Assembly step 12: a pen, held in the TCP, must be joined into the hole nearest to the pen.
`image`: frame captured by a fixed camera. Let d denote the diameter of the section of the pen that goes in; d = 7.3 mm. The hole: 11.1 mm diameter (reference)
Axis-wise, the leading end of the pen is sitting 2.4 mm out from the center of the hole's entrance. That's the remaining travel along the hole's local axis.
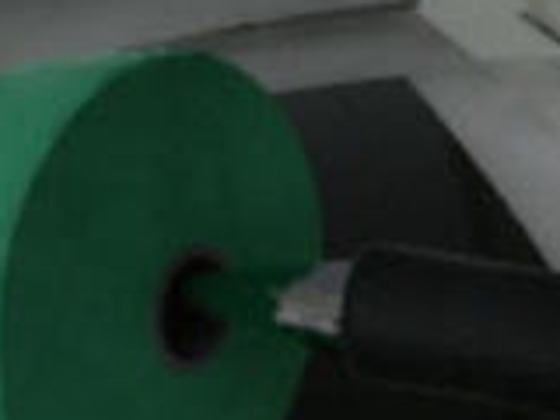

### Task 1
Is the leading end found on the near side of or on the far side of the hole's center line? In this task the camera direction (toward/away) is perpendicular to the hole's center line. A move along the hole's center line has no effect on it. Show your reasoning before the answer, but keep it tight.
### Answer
Leading end at (190, 290), hole at (196, 309)
Gap along the axis ≈ 2.4 mm
Pushed straight in, it lands at (172, 286)
Its miss has a component of 28.9 px to the near side
Scale that way ≈ 6.09 px/mm
Offset = 28.9 / 6.09 = 4.7 mm
Answer: near side

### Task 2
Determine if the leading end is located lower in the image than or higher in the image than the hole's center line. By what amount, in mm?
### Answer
higher, 1.7 mm

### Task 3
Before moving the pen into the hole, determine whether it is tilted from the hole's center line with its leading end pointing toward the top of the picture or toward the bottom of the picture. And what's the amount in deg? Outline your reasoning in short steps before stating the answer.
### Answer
Leading end at (190, 290)
30 mm back along its center line: (499, 333)
If it were straight, that would be at (486, 372)
The difference has a component of 42.4 px toward the top of the picture
At about 12.88 px/mm, that's 42.4 / 12.88 = 3.3 mm
Its back end leans asin(3.3 / 30) = 6° that way, so its leading end points toward the bottom of the picture
Answer: down, 6°
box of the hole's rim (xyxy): [161, 257, 228, 362]
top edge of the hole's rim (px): (207, 257)
